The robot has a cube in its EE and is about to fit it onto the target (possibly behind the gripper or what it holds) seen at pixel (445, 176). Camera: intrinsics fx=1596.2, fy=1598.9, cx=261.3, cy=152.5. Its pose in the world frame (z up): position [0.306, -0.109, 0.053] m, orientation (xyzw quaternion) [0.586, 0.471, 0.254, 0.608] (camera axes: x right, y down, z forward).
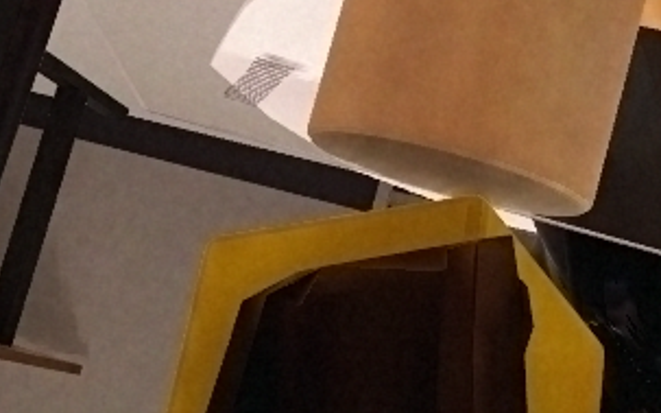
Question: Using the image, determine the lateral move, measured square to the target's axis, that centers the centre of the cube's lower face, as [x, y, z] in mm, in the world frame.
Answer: [0.2, 0.5, 0.0]
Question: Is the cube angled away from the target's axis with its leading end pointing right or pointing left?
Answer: left
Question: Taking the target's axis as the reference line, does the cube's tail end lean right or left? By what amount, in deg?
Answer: 6° right
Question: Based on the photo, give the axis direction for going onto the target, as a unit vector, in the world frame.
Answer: [0.00, 0.00, -1.00]
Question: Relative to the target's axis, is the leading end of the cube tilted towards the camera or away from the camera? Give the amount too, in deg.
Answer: 25° away
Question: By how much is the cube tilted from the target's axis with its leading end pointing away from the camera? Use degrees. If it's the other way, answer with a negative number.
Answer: 25
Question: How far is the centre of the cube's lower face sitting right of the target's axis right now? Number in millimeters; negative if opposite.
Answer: -1
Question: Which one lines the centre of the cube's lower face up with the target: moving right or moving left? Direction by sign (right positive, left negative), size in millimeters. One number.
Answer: 1
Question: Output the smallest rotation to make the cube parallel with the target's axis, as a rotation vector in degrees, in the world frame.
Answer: [15, 21, 0]
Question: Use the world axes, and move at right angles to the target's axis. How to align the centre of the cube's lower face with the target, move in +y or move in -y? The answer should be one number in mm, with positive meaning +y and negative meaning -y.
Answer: 1
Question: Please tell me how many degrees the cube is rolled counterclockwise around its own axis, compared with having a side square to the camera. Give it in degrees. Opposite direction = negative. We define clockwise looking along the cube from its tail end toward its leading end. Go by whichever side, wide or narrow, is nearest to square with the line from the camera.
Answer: 31
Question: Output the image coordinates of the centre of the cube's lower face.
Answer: (408, 288)
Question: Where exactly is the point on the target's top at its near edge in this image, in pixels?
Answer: (451, 153)
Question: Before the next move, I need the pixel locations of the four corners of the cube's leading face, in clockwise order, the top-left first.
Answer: (202, 232), (484, 185), (609, 343), (347, 370)
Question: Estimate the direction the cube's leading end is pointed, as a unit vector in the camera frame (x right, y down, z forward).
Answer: [0.18, -0.82, 0.54]
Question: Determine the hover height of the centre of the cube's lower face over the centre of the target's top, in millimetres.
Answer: 12
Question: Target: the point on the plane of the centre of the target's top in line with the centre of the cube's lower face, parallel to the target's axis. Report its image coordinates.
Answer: (439, 175)
